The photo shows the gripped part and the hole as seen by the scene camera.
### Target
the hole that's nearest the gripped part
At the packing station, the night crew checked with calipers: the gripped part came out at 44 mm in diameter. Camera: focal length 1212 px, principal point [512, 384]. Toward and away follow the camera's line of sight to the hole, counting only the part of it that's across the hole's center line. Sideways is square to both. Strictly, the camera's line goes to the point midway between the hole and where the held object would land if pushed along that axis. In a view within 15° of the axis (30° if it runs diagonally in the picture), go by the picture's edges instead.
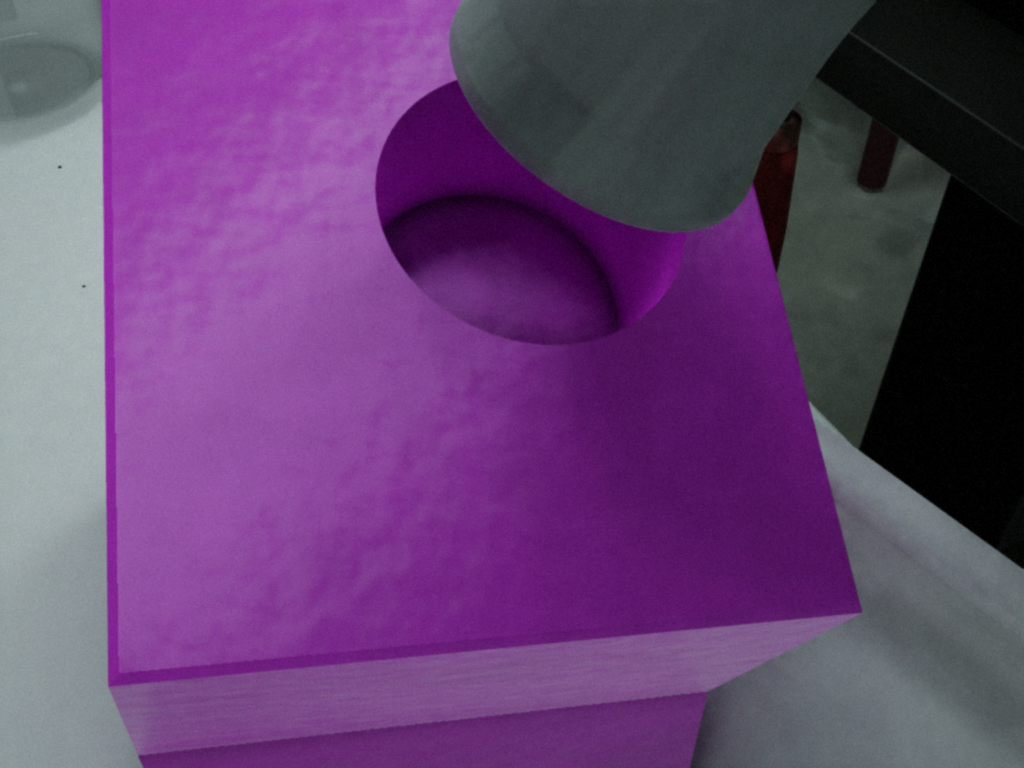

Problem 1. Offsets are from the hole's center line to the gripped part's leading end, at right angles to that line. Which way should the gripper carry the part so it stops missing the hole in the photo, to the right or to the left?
It should carry it to the left.

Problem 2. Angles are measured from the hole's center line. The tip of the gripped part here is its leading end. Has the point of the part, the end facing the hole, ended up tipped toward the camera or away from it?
Toward the camera

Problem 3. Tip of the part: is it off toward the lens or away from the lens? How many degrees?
Toward the lens, 18°

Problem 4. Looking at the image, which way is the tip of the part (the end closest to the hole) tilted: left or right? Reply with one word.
left

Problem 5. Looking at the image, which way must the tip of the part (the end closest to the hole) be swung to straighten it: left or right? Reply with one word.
right
